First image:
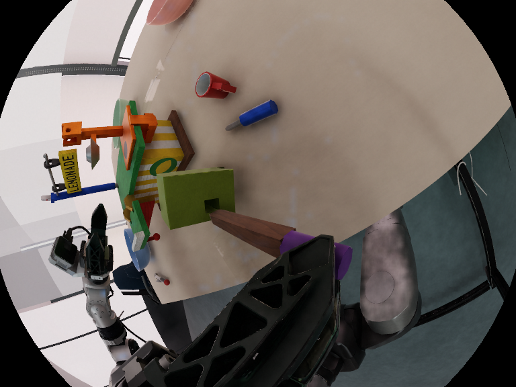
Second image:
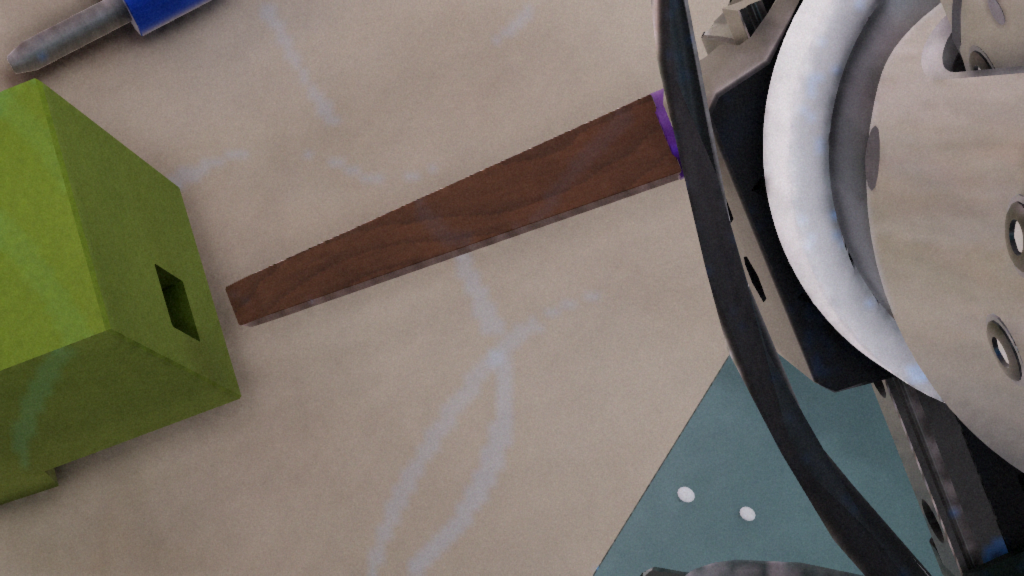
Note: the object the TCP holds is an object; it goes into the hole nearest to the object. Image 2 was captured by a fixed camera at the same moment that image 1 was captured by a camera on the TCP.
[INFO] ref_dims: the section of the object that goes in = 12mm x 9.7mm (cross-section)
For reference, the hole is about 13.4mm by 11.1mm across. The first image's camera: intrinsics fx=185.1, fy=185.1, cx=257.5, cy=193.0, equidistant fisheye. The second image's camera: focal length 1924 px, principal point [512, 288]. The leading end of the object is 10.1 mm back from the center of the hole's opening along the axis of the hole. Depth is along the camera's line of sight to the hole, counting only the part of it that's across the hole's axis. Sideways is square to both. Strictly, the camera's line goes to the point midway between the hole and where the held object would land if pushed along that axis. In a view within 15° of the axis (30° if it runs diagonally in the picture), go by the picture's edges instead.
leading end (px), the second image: [237, 307]
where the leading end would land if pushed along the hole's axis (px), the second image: [180, 329]
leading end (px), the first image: [215, 215]
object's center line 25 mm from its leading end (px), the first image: [232, 222]
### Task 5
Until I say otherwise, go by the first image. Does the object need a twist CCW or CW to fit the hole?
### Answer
It needs a 12° twist CW.
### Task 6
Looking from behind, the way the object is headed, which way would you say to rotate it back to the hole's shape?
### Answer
Clockwise.
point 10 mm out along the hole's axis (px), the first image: [217, 208]
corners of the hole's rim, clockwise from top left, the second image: [154, 263], [182, 281], [200, 342], [172, 326]
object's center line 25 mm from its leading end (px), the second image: [381, 250]
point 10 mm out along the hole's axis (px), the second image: [233, 281]
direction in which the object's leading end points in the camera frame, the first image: [-0.66, -0.11, 0.74]
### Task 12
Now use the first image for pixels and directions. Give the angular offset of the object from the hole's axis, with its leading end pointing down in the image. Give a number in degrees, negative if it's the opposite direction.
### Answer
3
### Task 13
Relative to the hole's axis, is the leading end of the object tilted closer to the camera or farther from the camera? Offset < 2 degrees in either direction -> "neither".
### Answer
neither
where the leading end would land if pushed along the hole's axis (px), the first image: [209, 212]
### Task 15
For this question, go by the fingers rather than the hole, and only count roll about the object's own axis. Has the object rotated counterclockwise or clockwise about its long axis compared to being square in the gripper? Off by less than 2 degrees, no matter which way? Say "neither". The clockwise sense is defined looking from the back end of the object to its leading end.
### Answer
clockwise
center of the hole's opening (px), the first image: [212, 205]
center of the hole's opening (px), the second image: [177, 303]
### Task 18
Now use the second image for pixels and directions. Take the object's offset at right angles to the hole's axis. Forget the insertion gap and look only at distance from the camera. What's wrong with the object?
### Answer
Too close to the camera.
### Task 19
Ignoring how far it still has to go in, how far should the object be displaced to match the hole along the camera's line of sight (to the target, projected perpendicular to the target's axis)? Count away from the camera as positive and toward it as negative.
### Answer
+4.3 mm
